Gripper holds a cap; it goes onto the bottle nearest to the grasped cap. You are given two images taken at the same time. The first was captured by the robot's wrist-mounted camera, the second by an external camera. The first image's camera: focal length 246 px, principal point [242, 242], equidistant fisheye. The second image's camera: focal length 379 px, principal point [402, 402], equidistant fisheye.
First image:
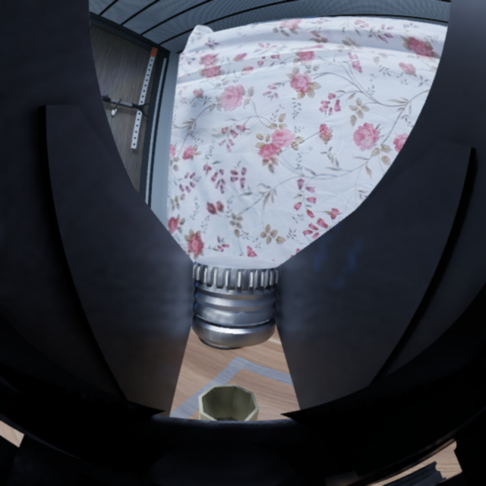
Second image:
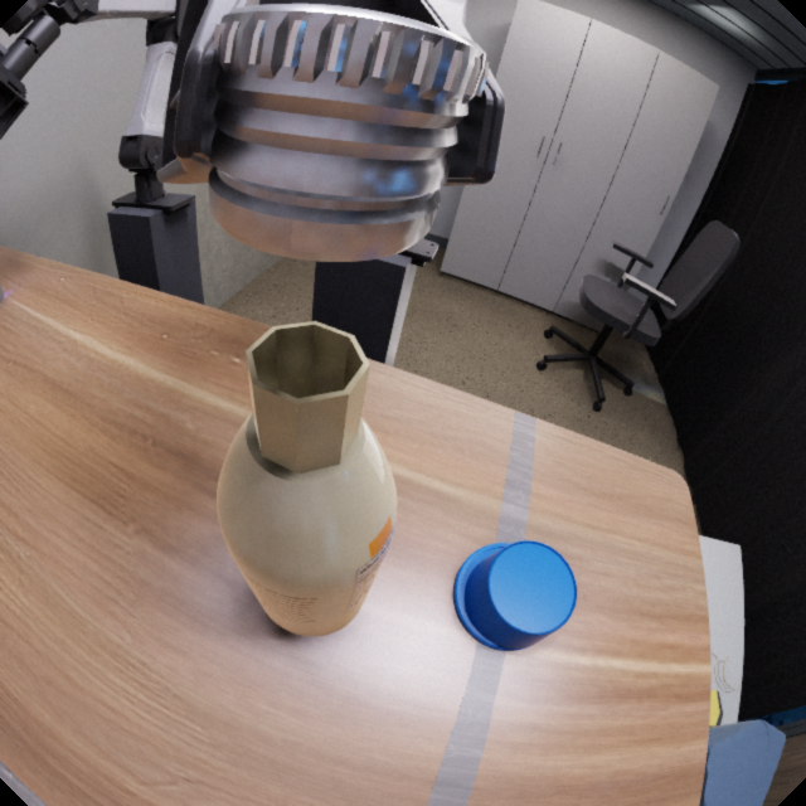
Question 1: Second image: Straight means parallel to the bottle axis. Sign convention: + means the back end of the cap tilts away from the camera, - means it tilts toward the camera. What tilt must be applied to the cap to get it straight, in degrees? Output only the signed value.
+7

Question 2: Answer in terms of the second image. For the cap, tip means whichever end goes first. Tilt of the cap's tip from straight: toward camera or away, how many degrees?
Away, 7°

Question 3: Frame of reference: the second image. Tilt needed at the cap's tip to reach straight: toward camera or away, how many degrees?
Toward, 7°

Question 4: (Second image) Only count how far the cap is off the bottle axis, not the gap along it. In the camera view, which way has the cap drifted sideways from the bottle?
To the right

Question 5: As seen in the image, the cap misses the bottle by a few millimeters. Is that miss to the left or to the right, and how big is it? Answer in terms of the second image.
To the right, 0.7 mm

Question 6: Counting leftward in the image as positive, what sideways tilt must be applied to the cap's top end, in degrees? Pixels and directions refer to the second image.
2°

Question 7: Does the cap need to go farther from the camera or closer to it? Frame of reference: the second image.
Farther from the camera, by 7.2 mm.
